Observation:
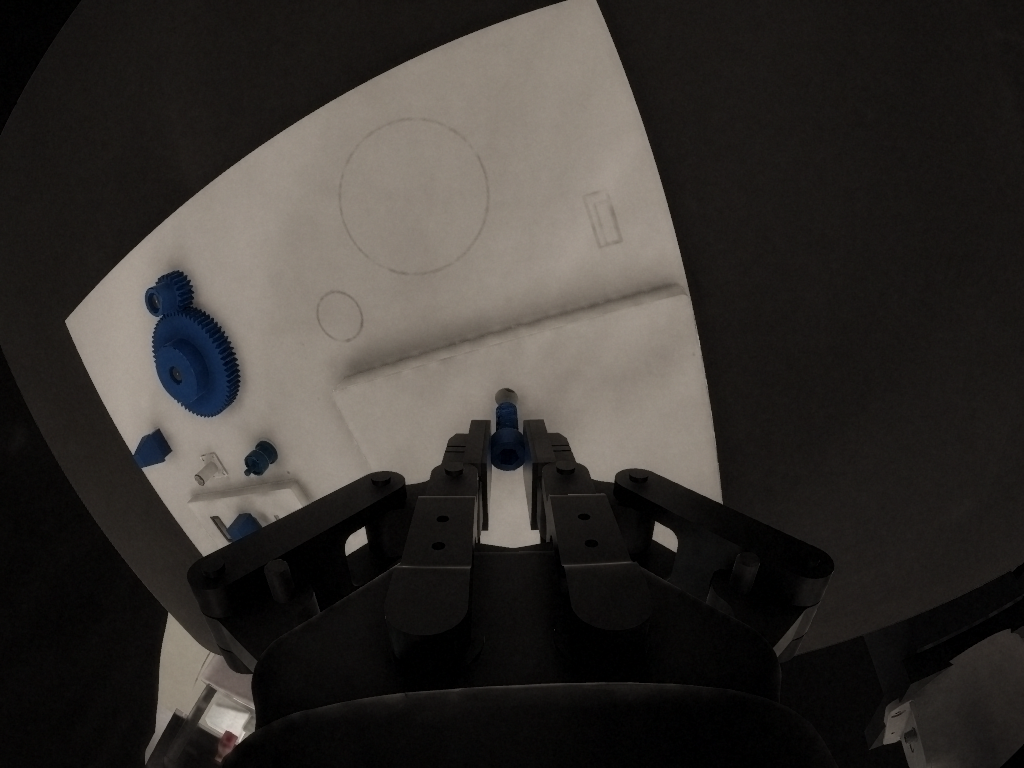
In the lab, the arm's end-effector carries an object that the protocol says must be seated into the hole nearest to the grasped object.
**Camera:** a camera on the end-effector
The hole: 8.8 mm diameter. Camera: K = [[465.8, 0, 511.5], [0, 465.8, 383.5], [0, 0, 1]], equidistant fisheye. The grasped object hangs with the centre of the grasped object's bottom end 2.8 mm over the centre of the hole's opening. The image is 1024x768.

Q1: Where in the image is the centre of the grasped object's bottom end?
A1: (506, 410)

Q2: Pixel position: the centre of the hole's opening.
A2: (506, 398)

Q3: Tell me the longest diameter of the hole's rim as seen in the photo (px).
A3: 23

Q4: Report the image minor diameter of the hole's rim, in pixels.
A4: 20

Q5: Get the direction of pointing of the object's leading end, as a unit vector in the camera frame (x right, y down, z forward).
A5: [-0.02, -0.50, 0.87]

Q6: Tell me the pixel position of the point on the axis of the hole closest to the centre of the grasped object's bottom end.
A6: (505, 402)

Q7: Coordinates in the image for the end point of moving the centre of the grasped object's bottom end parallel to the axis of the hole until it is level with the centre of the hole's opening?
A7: (507, 406)

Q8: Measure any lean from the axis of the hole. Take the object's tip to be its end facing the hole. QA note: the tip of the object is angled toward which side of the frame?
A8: Left

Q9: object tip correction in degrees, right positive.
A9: 11

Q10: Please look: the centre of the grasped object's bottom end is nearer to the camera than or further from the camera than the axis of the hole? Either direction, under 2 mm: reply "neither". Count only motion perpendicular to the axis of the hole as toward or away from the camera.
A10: Further
